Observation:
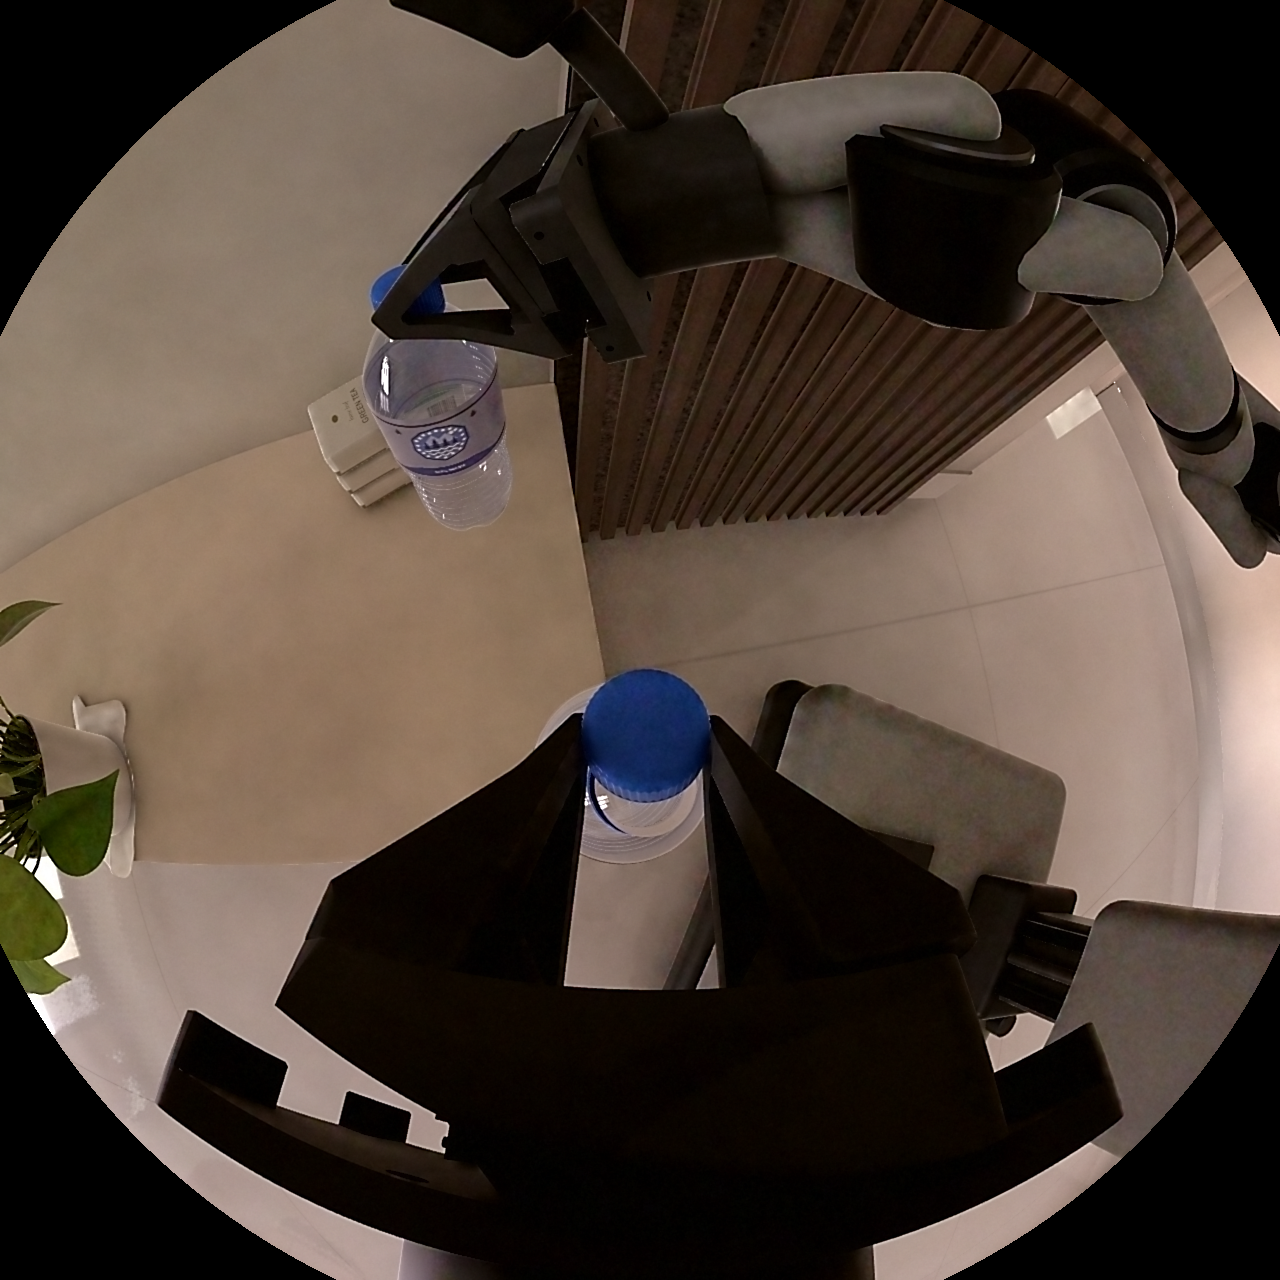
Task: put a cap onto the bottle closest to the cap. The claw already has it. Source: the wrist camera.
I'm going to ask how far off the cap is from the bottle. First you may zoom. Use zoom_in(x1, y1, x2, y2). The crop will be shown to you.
zoom_in(520, 620, 830, 930)
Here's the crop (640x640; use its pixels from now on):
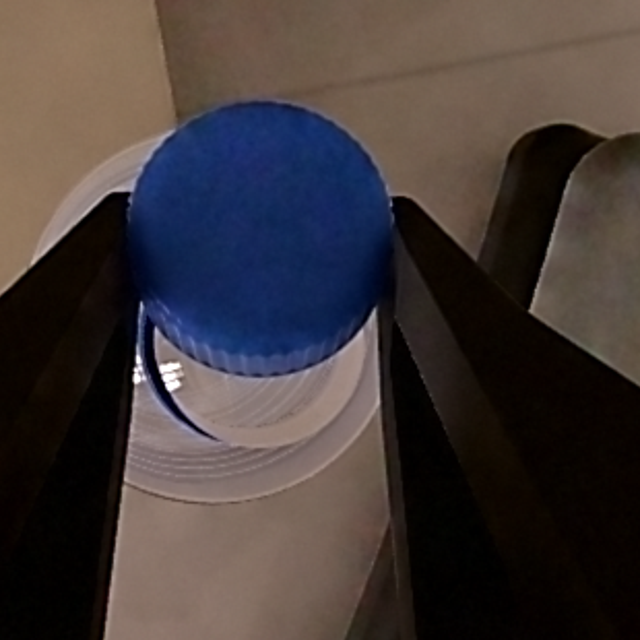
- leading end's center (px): (259, 253)
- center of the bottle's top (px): (263, 347)
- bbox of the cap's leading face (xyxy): [132, 135, 385, 378]
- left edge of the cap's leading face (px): (132, 257)
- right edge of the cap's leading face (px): (385, 246)
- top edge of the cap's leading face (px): (259, 135)
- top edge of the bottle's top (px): (263, 243)
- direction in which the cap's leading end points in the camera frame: [0.01, 0.46, 0.89]
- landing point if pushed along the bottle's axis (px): (250, 252)
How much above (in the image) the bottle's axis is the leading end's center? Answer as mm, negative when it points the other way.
12
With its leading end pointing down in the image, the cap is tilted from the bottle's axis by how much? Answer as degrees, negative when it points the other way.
16
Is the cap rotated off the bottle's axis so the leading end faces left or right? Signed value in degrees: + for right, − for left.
8
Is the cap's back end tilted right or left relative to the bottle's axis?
left
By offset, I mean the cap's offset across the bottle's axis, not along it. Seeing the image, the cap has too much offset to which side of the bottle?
The left
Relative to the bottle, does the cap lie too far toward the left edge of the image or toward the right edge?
It lies too far toward the left edge.
